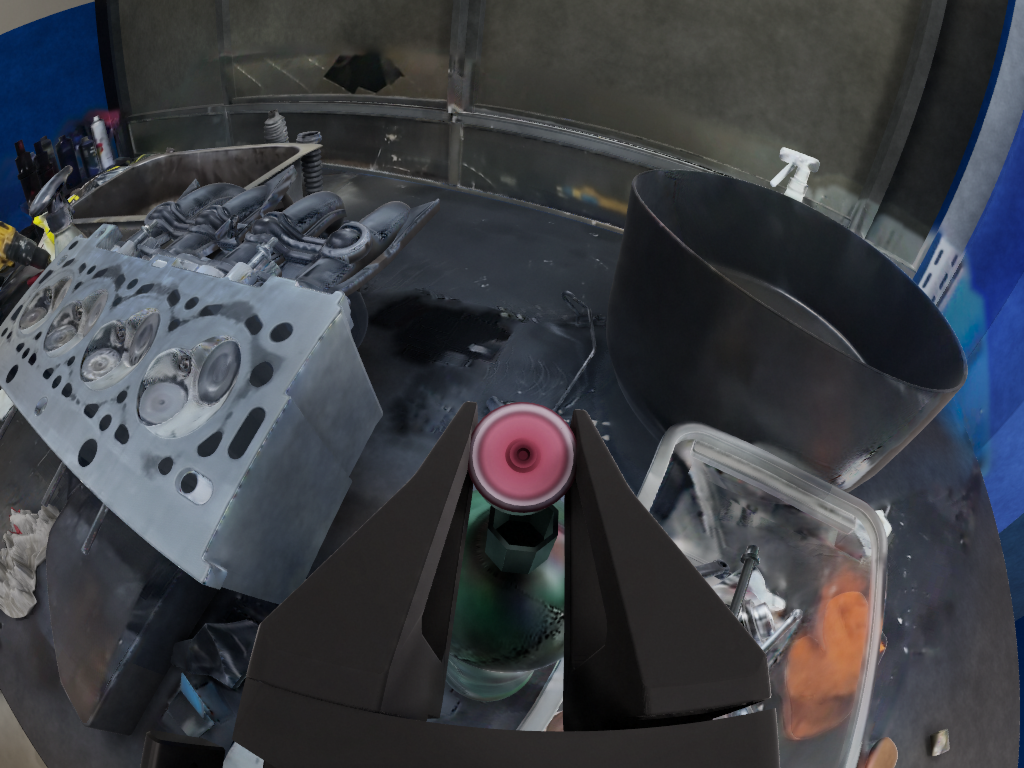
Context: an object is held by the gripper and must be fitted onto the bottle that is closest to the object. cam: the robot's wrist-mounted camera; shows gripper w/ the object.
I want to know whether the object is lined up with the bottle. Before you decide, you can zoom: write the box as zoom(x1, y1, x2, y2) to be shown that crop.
zoom(370, 340, 640, 610)
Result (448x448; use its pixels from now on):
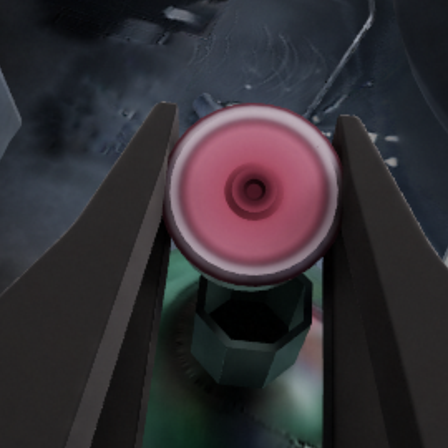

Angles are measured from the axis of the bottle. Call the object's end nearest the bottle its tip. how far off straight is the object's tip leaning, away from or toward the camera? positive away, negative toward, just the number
+26°

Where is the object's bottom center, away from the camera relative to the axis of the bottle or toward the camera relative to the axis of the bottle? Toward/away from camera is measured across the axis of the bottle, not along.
away

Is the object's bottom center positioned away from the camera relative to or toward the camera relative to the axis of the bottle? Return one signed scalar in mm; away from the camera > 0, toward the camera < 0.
9
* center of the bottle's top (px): (255, 298)
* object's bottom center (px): (249, 211)
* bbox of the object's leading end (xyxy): [171, 135, 328, 290]
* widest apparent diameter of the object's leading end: 159 px
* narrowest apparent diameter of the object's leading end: 155 px
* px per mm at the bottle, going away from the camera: 5.3

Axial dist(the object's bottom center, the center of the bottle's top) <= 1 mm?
no
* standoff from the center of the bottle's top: 11 mm
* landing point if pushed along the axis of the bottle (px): (242, 246)
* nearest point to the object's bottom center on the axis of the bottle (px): (264, 266)
